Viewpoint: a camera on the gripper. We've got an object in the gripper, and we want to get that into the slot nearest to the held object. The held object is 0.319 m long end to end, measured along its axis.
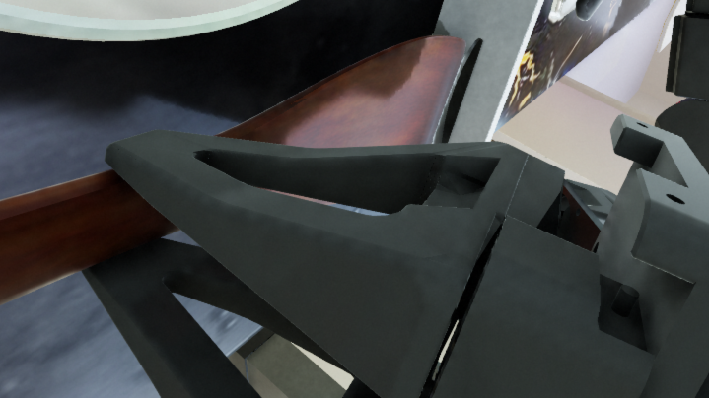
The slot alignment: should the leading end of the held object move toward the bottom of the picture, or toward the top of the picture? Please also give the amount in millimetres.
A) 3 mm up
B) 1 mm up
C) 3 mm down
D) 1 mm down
D

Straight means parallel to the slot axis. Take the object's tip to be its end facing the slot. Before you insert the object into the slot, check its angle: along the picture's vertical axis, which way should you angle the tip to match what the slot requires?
Up

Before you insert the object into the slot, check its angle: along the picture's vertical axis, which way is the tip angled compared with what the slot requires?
Down

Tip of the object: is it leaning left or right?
Right.

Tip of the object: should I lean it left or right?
Left.

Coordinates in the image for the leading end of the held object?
[443, 106]

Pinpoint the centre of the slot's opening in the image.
[449, 108]

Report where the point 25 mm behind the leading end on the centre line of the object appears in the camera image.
[424, 113]

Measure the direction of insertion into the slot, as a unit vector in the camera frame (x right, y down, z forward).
[0.24, -0.29, 0.93]

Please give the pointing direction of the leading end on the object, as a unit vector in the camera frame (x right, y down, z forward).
[0.33, -0.14, 0.93]

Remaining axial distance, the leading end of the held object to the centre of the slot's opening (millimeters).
1 mm

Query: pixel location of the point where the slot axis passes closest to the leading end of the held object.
[449, 109]

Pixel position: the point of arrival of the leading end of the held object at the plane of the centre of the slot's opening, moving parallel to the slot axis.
[444, 105]
